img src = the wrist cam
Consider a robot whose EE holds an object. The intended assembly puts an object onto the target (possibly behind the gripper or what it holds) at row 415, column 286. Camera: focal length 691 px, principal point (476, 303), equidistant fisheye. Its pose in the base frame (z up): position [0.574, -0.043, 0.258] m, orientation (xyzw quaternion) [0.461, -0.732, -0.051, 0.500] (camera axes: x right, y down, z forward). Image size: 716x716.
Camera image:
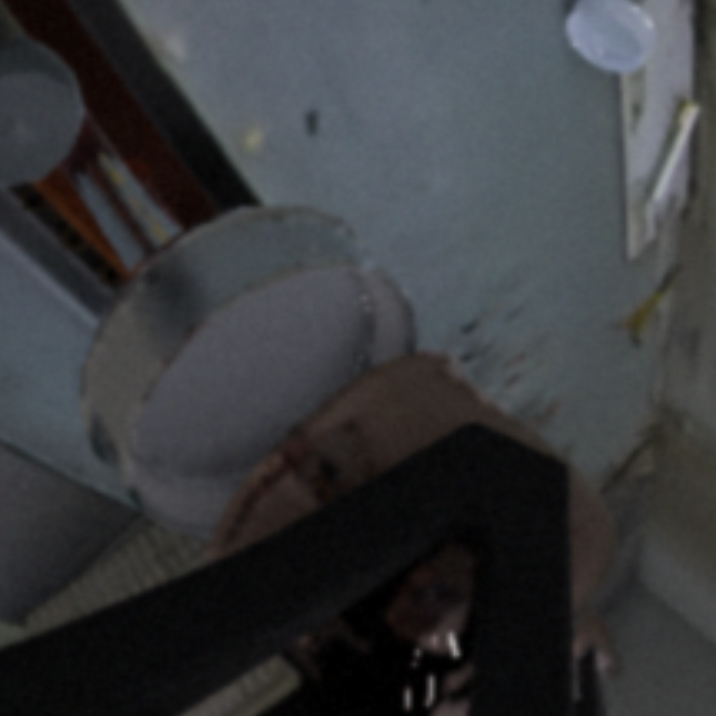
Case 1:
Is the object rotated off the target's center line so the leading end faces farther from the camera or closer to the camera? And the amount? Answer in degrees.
7 degrees closer

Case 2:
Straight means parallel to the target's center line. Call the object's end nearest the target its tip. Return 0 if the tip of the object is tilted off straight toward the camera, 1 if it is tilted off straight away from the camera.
0

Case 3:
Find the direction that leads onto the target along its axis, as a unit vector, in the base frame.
[0.00, 0.00, -1.00]

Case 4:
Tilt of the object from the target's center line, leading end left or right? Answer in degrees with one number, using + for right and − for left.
-2

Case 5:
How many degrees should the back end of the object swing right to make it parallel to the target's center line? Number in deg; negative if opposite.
-2

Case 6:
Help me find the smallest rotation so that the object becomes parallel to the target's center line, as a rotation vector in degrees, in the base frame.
[-3, 6, 0]

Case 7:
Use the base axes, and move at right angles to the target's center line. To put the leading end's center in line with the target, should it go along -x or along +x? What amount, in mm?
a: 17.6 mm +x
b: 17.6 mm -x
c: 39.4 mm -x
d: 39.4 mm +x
a

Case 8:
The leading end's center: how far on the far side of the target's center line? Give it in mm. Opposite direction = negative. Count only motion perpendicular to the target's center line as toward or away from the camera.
17.6

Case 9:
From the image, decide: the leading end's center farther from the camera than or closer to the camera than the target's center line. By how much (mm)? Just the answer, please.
17.6 mm farther

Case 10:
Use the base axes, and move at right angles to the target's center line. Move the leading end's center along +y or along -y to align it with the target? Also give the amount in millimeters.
1.4 mm +y

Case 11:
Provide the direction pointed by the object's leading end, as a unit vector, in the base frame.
[0.11, 0.04, -0.99]
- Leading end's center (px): (344, 484)
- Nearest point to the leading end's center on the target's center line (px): (307, 440)
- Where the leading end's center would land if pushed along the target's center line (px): (324, 461)
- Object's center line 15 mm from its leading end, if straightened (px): (402, 547)
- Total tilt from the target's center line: 7 degrees
